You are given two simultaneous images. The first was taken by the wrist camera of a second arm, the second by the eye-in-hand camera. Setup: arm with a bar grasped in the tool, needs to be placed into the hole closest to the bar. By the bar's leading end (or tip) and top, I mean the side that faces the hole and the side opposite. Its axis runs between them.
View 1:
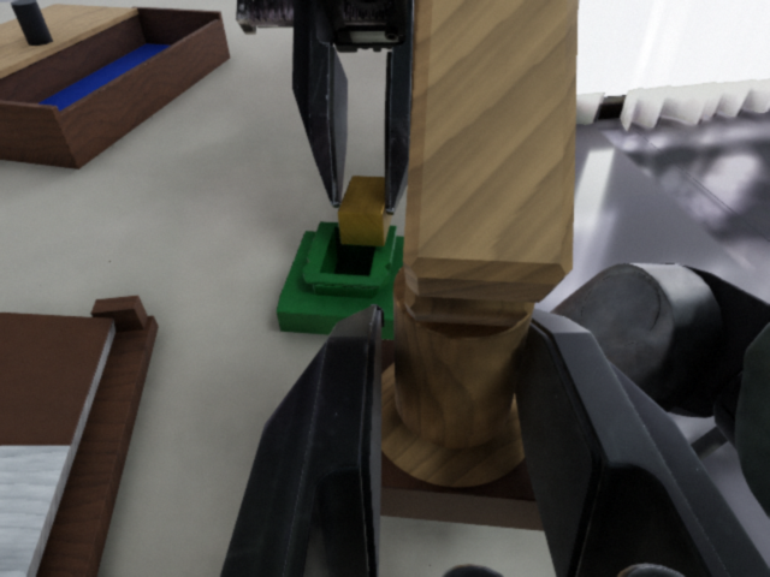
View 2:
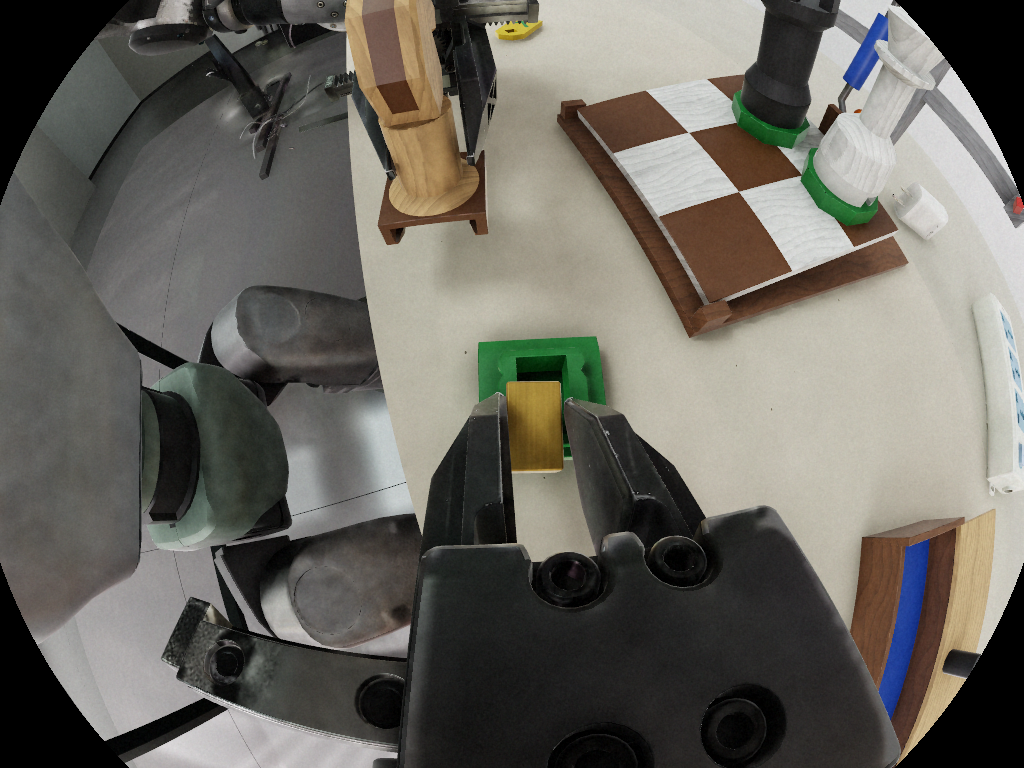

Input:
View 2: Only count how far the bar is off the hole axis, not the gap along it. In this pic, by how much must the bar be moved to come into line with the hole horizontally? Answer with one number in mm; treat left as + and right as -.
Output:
-4 mm
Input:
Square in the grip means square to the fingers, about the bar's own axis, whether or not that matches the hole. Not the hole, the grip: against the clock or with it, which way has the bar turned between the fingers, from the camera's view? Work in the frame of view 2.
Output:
with
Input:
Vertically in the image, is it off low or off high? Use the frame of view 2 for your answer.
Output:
Low
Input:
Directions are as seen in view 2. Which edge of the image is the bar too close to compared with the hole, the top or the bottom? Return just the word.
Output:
bottom
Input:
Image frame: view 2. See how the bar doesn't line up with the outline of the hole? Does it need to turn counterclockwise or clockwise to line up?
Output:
counterclockwise
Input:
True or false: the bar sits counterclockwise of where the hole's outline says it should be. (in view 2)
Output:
False.
